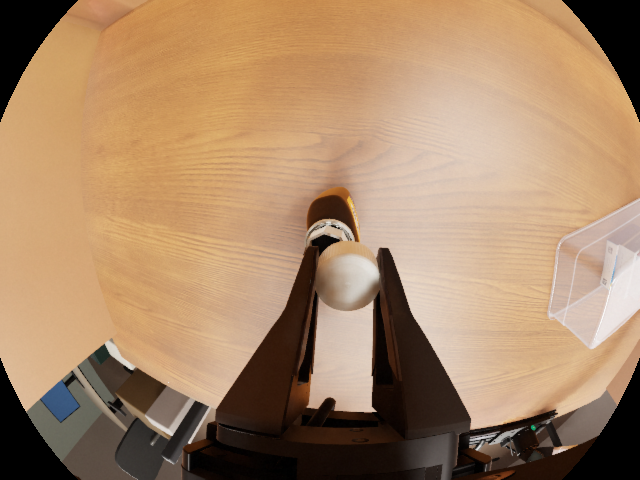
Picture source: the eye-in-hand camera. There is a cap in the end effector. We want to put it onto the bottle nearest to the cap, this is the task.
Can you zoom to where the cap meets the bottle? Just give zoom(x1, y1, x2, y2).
zoom(220, 150, 390, 320)
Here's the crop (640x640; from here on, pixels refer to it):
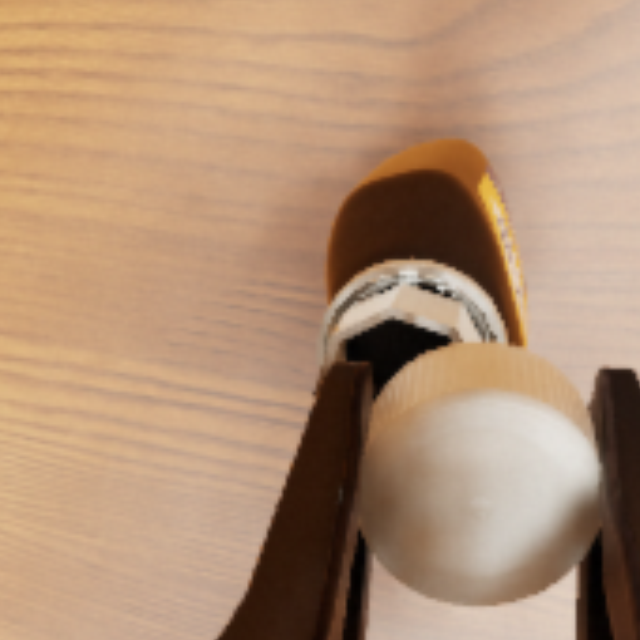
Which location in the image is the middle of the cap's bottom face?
(479, 449)
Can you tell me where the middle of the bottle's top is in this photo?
(399, 391)
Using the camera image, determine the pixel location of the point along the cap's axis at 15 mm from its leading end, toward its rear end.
(480, 506)
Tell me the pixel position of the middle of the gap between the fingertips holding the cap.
(480, 404)
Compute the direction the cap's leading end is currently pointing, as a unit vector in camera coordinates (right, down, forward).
[0.10, -0.32, 0.94]
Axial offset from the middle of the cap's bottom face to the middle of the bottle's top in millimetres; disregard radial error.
9.7 mm
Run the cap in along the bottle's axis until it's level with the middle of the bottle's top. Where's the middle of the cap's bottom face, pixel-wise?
(482, 419)
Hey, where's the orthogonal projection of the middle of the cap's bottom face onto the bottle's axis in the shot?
(388, 418)
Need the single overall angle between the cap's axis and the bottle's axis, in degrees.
4°
